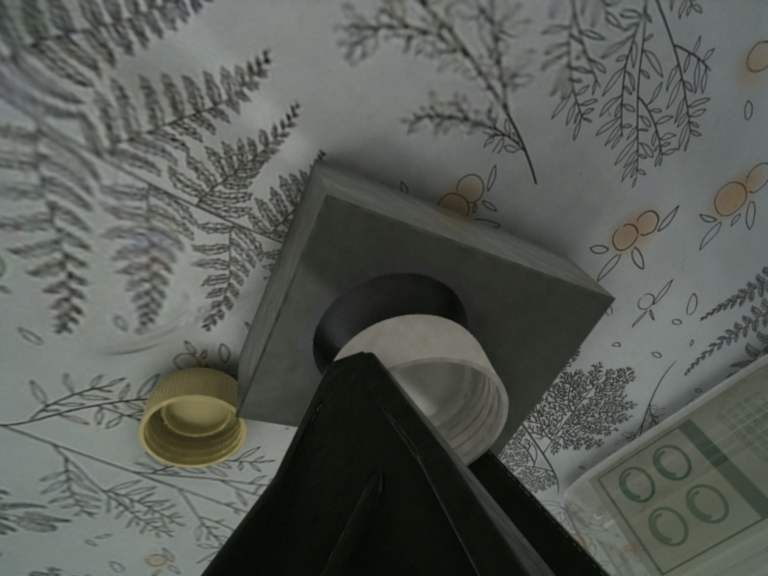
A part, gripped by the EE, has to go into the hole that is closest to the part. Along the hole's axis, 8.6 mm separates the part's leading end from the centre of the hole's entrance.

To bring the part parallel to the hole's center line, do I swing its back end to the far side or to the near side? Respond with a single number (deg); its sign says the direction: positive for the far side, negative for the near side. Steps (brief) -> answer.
Leading end at (405, 376)
10 mm back along its center line: (414, 406)
If it were straight, that would be at (415, 405)
The difference has a component of 0.3 px to the far side
At about 3.0 px/mm, that's 0.3 / 3.0 = 0.1 mm
Its back end leans asin(0.1 / 10) = 1° that way, so its leading end points to the near side
So: -1

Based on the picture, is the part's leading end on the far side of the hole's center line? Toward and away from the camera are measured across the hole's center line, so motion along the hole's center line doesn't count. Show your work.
Leading end at (405, 376), hole at (392, 341)
Gap along the axis ≈ 8.6 mm
Pushed straight in, it lands at (397, 355)
Its miss has a component of 14.1 px to the far side
Scale that way ≈ 2.93 px/mm
Offset = 14.1 / 2.93 = 4.8 mm
So: yes

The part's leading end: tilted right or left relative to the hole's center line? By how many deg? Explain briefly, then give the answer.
Leading end at (405, 376)
10 mm back along its center line: (414, 406)
If it were straight, that would be at (415, 405)
The difference has a component of 1.2 px left
At about 4.31 px/mm, that's 1.2 / 4.31 = 0.3 mm
Its back end leans asin(0.3 / 10) = 2° that way, so its leading end points right
So: 2 deg right

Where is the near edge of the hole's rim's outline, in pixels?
(369, 278)

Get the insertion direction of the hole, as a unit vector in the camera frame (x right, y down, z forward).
[-0.21, -0.51, 0.83]

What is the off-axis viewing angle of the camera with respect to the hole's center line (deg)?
40

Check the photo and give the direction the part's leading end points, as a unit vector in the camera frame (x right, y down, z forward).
[-0.18, -0.53, 0.83]

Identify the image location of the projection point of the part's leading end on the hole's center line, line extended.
(400, 363)

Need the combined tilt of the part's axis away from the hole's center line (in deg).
2
